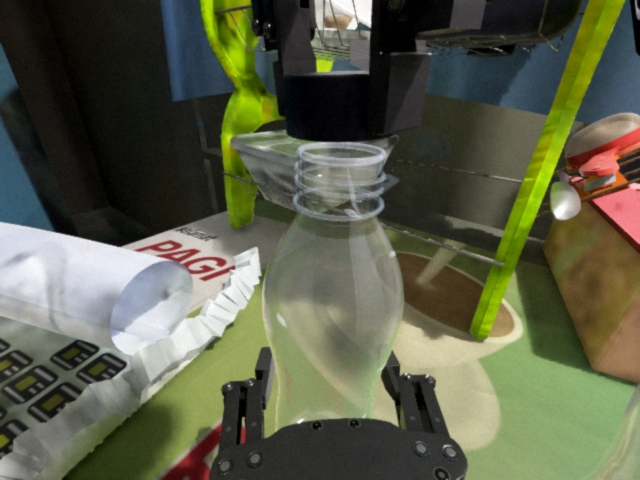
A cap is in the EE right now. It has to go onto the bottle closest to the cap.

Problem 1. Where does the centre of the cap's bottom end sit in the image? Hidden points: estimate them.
(342, 130)

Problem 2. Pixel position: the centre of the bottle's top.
(341, 148)

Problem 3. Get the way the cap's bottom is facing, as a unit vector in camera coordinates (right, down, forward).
[0.03, 0.86, 0.51]

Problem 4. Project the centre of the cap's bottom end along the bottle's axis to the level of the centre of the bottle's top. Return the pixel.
(341, 148)

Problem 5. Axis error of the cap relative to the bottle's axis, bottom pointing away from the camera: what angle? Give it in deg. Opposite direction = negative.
+3.1

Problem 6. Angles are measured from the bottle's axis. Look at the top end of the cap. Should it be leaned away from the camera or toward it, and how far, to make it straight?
Away from the camera, 3.1 degrees

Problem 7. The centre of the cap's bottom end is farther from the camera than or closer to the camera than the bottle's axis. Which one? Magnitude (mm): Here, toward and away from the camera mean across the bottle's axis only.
Closer, 0.3 mm

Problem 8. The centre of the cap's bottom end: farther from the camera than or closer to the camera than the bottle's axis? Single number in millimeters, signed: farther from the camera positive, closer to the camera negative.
-0.3

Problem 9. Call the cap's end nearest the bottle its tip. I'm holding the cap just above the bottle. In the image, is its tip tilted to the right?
Yes

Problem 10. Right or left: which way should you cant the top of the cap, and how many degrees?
Right, 2.8 degrees
